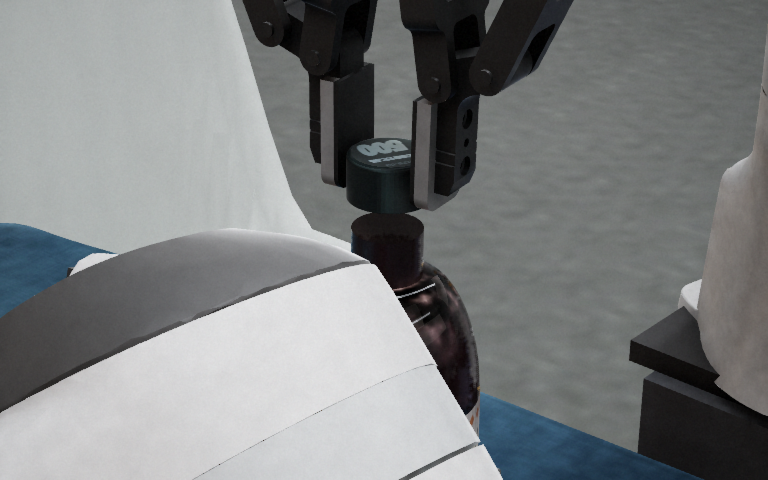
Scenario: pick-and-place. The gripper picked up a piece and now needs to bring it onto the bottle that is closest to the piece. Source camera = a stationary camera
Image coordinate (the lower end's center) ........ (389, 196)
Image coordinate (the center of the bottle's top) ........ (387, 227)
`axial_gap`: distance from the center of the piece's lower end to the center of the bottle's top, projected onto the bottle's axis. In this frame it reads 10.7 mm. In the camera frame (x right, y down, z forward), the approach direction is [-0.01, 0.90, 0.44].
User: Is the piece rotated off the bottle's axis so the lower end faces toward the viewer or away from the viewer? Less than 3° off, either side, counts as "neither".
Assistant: neither
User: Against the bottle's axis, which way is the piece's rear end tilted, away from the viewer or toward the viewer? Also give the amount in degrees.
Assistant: away, 1°
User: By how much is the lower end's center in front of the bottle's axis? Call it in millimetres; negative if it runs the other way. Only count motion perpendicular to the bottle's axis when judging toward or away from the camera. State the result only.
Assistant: -0.5
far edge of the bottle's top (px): (387, 211)
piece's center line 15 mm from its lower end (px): (389, 154)
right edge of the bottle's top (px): (424, 227)
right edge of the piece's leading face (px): (431, 197)
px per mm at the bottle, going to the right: 3.0
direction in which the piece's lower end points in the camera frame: [-0.01, 0.91, 0.42]
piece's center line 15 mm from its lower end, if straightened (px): (389, 154)
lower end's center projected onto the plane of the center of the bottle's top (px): (388, 226)
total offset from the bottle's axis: 0.6 mm
